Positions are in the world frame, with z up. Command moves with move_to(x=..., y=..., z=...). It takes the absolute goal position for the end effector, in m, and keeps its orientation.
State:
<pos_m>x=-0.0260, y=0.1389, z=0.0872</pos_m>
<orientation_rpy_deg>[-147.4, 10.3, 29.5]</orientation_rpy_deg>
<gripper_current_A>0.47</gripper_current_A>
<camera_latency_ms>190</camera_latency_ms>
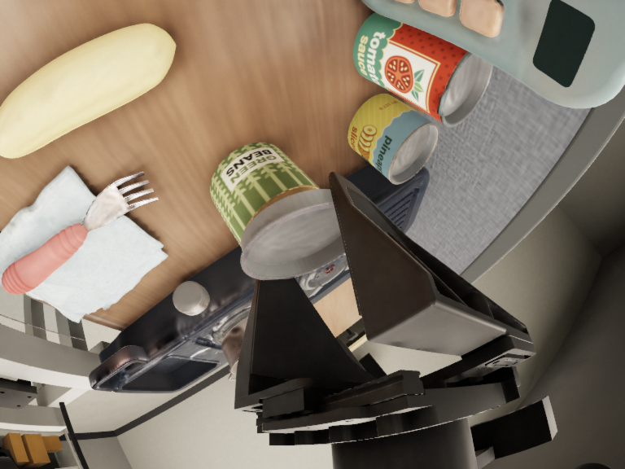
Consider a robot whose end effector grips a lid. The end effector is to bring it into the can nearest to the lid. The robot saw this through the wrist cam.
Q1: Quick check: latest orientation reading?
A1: [-147.4, 10.3, 29.5]

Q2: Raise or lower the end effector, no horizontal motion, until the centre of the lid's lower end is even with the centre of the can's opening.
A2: move_to(x=-0.0260, y=0.1389, z=0.0611)
